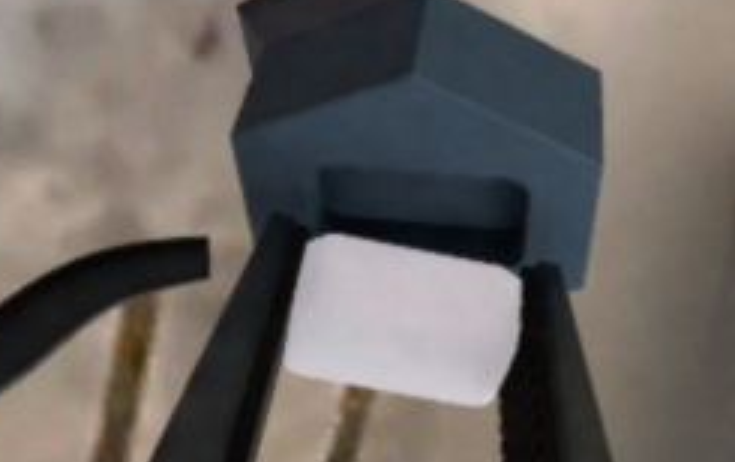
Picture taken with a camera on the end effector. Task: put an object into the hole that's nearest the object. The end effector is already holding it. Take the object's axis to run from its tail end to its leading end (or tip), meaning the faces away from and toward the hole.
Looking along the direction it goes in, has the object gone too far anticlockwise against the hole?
No

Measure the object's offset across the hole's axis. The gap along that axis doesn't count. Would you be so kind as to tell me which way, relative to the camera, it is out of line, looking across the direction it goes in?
Away from the camera
